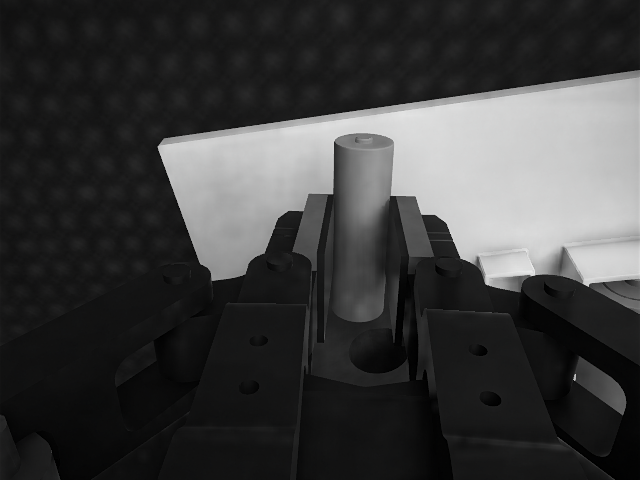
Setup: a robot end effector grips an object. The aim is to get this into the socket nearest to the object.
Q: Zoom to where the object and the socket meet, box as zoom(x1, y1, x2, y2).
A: zoom(190, 20, 570, 400)
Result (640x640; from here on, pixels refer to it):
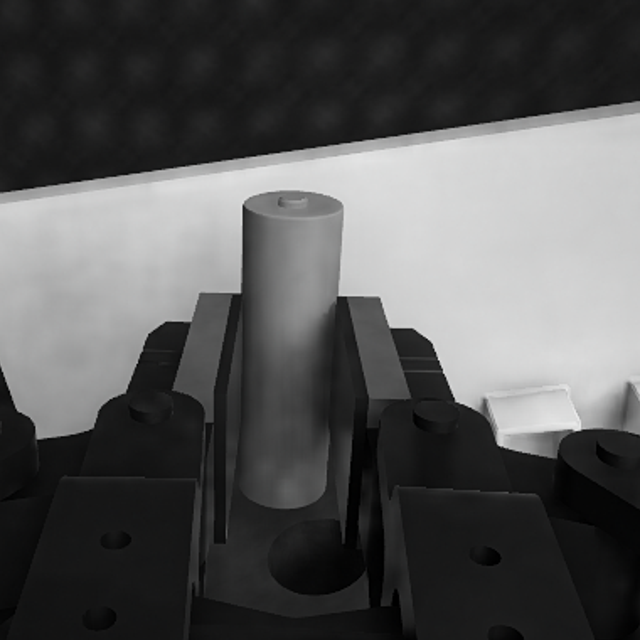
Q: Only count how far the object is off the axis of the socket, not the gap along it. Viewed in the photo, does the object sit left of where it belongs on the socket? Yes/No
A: Yes
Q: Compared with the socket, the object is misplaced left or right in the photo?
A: Left
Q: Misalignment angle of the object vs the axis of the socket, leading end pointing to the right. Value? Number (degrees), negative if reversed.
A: -10.4
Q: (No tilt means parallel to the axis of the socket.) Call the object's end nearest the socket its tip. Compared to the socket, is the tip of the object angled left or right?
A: Left.
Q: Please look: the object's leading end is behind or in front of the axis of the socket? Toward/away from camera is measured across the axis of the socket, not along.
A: Behind
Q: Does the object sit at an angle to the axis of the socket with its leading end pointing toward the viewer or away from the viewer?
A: Toward
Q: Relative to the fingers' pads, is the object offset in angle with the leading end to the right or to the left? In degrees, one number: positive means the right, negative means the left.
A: -0.1
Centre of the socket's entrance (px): (318, 555)
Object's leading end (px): (281, 486)
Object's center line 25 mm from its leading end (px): (287, 355)
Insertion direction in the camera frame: [0.17, 0.82, 0.54]
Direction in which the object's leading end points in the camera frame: [0.00, 0.90, 0.44]
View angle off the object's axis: 56.6°
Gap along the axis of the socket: 10 mm
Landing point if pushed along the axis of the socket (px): (289, 529)
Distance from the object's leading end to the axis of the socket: 9 mm
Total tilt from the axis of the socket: 12.6°
